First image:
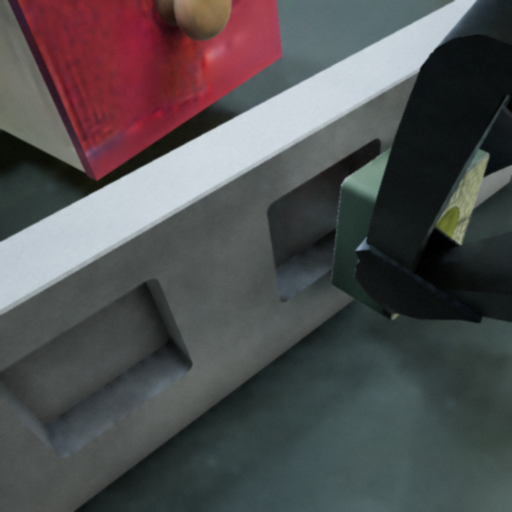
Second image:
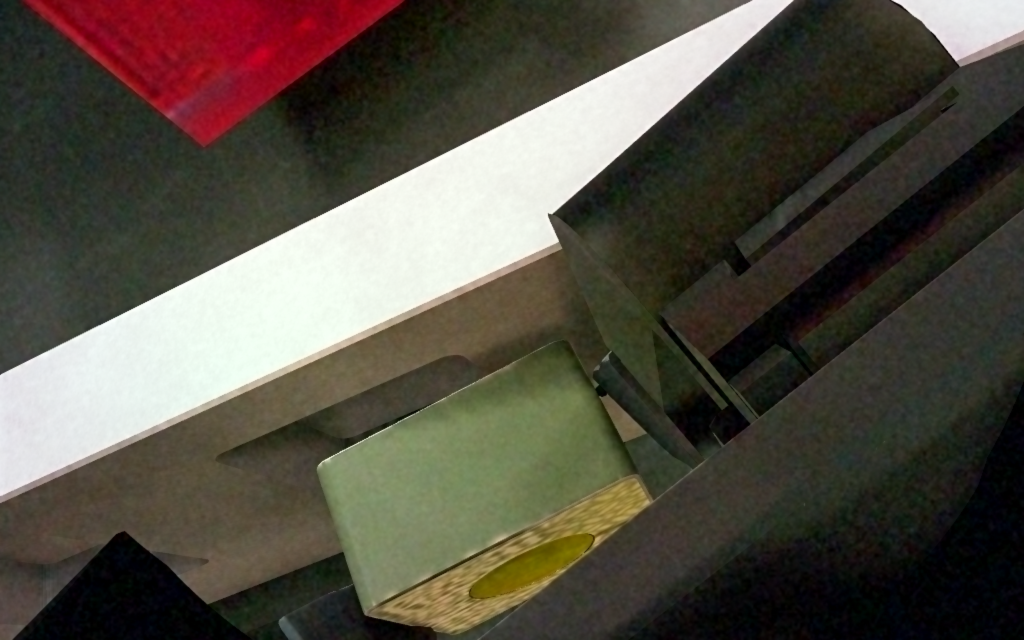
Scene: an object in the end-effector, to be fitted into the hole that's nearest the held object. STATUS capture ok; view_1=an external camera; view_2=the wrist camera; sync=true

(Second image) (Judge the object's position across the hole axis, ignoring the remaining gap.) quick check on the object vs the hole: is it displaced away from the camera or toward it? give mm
toward the camera, 6 mm
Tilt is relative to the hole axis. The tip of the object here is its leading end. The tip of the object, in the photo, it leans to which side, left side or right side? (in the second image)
left
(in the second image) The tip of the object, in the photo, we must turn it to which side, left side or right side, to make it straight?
right
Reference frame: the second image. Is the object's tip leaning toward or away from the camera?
It's leaning away from the camera.
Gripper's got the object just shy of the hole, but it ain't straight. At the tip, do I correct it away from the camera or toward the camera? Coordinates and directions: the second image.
Toward
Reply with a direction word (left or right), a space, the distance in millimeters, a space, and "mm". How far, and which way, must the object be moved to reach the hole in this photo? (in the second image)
left 12 mm
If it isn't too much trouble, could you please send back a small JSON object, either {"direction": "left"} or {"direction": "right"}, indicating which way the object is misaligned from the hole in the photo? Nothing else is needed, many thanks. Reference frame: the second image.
{"direction": "right"}
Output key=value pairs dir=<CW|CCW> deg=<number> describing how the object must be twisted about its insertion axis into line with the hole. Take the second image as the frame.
dir=CCW deg=8
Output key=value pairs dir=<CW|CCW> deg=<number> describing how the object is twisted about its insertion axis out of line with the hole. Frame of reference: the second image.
dir=CW deg=8
